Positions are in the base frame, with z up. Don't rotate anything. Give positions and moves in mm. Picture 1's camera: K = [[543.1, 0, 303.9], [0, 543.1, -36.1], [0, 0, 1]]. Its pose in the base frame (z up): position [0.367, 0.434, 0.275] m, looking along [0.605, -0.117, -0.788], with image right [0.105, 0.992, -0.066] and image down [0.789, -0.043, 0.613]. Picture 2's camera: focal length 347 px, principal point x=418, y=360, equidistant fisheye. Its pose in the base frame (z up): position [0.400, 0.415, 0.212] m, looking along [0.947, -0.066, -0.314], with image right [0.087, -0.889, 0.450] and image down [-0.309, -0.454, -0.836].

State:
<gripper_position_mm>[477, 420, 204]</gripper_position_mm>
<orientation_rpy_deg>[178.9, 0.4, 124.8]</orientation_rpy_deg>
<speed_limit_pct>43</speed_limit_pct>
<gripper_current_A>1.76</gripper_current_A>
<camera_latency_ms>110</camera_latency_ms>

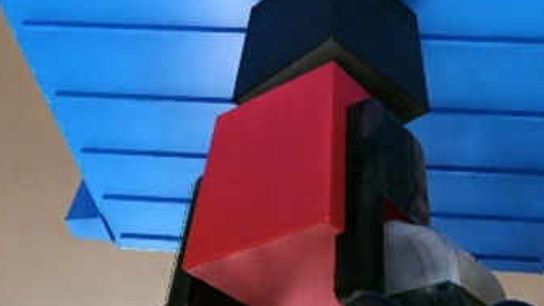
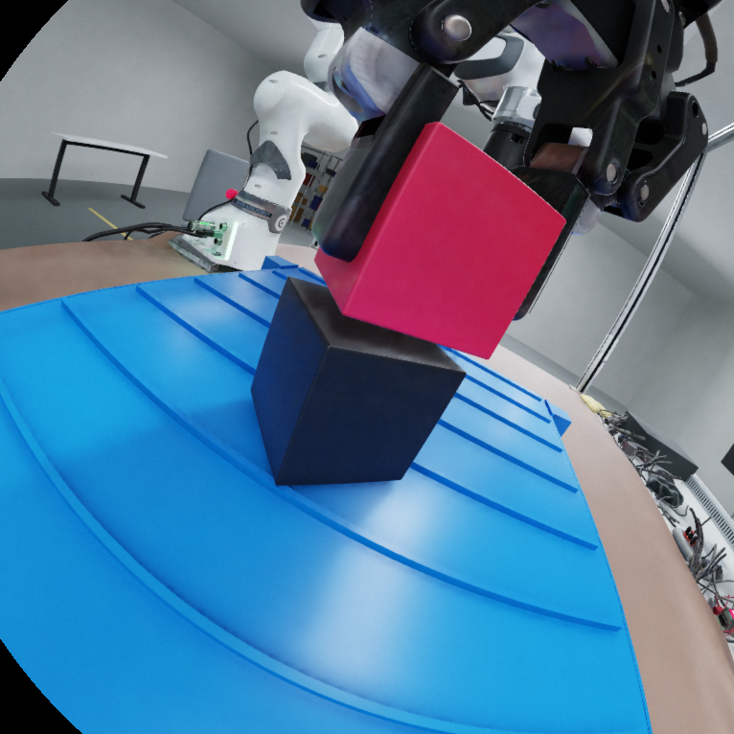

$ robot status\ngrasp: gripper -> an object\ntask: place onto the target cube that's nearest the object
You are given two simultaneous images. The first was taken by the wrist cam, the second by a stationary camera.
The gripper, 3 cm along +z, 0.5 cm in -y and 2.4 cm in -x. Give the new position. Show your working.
Now at [477, 420, 204]
Move by [-24, -5, 30]
x: 477 - 24 = 453
y: 420 - 5 = 415
z: 204 + 30 = 234
So: [453, 415, 234]

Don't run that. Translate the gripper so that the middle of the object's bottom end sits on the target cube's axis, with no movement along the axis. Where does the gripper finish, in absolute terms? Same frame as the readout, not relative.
[476, 423, 204]
